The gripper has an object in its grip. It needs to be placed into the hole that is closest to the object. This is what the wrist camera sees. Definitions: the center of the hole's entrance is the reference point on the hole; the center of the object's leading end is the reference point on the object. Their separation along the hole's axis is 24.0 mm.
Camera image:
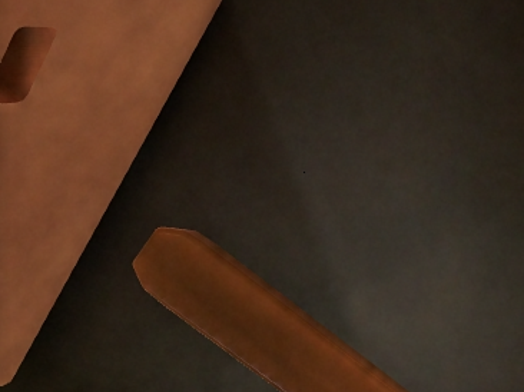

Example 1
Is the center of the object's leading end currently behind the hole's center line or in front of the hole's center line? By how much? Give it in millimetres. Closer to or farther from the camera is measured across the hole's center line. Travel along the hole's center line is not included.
6.4 mm behind

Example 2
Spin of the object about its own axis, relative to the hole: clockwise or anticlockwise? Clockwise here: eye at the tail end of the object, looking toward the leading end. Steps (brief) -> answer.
Across its leading end, its midline runs from (134, 268) to (167, 221)
Matched to the hole, that would run from (138, 267) to (164, 221)
So it's rolled about 15° clockwise
Answer: Clockwise

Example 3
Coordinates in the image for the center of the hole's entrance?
(20, 65)

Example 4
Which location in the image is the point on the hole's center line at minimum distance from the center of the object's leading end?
(178, 188)
